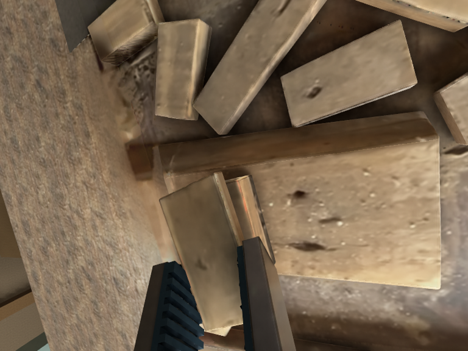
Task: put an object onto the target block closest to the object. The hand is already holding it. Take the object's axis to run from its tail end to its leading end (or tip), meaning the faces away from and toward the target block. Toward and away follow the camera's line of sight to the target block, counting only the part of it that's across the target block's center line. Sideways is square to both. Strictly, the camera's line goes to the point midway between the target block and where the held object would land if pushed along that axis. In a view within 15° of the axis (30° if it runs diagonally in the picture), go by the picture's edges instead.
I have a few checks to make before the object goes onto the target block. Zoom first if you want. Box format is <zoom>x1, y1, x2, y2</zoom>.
<zoom>130, 110, 340, 320</zoom>
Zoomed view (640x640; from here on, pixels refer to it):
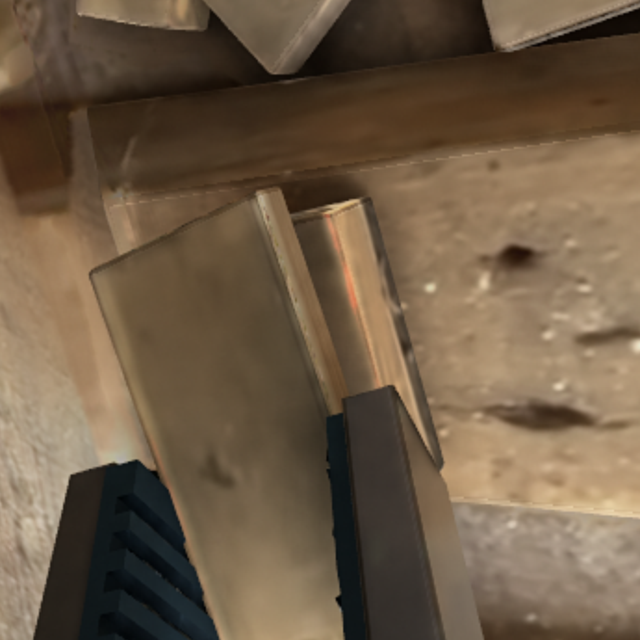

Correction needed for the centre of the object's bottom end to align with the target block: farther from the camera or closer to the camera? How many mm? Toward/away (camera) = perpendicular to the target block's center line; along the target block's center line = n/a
farther, 0.2 mm

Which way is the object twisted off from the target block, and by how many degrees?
Counterclockwise, 4°

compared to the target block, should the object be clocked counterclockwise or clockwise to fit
clockwise

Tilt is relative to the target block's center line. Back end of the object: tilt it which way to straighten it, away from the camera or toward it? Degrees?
Away from the camera, 15°

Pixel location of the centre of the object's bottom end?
[265, 406]

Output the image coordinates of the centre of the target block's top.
[298, 373]

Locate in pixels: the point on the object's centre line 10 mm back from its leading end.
[245, 434]

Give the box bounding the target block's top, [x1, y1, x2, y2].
[187, 206, 418, 521]

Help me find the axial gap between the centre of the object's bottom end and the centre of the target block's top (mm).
10.6 mm

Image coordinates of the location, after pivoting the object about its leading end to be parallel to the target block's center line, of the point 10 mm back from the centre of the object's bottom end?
[225, 440]

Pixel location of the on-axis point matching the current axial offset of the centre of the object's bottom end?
[262, 403]

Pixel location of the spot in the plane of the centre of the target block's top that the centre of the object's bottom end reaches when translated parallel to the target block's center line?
[301, 375]
